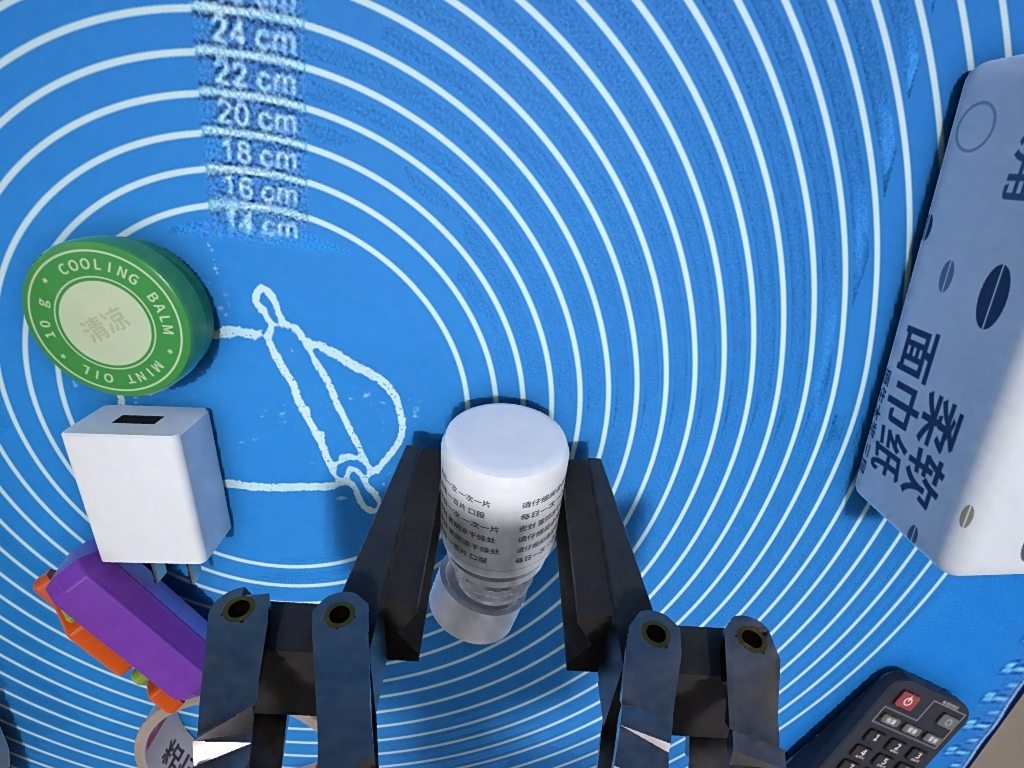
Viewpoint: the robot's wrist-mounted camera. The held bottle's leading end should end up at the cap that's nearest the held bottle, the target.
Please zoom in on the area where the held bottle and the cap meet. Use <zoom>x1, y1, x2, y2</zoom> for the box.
<zoom>320, 410, 600, 690</zoom>
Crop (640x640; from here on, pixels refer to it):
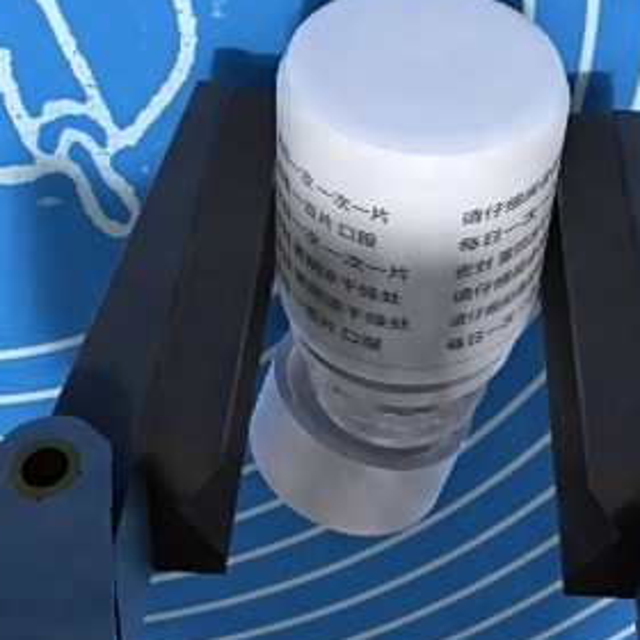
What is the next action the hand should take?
Swing the held bottle's rear end 12.1 degrees right and 12.7 degrees farther from the camera, pivoting on its leading end. Move the held bottle 3 mm left and 4 mm farther from the camera. Then slide it straight in.
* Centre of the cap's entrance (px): (375, 382)
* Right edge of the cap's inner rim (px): (458, 421)
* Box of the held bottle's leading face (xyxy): [313, 307, 482, 448]
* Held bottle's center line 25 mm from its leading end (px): (409, 253)
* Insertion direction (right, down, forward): [-0.33, 0.87, 0.36]
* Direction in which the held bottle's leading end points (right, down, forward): [-0.08, 0.85, 0.52]
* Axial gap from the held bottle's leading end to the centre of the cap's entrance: 7 mm
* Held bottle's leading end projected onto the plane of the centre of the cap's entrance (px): (383, 407)
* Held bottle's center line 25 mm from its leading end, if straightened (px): (455, 241)
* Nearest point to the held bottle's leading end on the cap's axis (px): (389, 349)
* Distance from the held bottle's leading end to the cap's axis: 5 mm
